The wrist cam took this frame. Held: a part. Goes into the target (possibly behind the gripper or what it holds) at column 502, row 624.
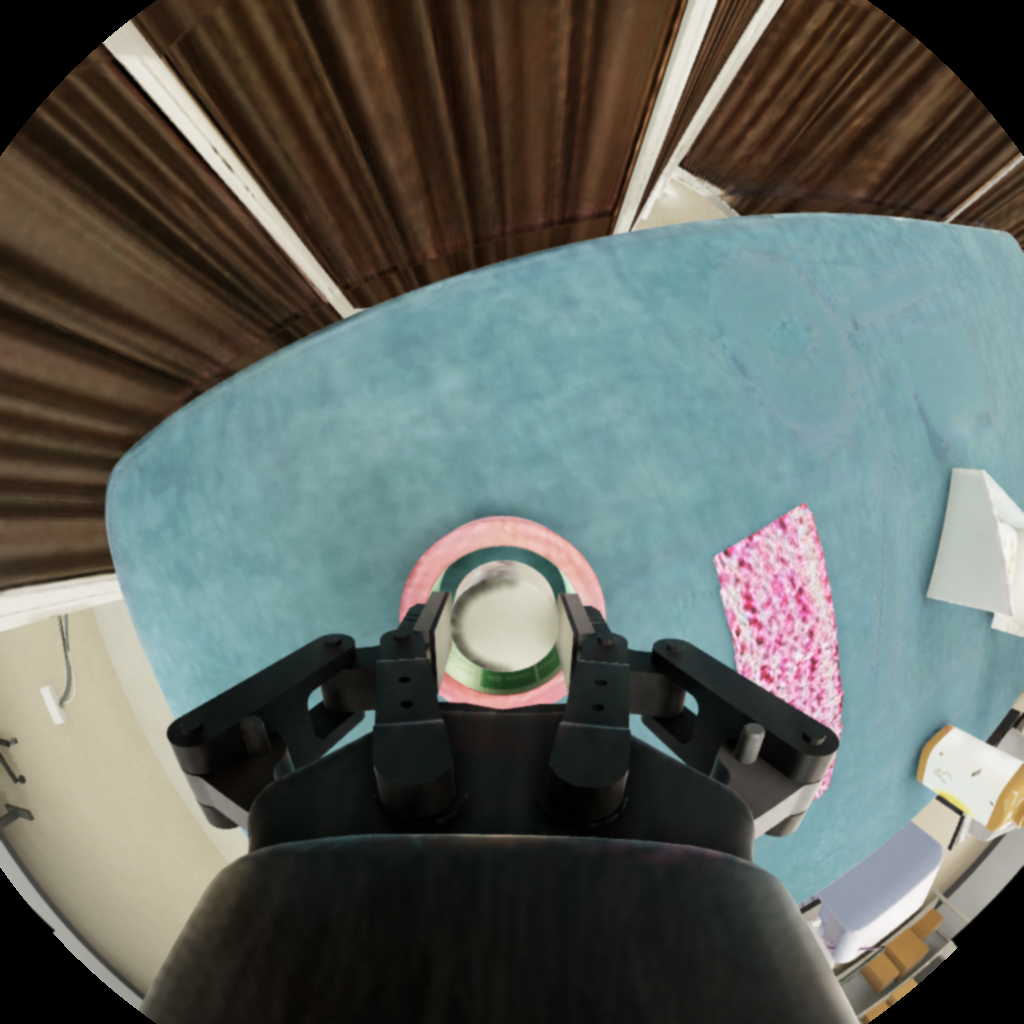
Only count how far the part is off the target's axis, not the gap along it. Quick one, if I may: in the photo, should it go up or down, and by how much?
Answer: Down, 16 mm
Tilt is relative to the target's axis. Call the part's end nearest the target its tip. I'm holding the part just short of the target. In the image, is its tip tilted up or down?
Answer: Up
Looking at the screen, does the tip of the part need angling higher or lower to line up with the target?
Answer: Lower
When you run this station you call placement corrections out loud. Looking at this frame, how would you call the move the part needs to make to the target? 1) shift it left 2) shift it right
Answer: 1
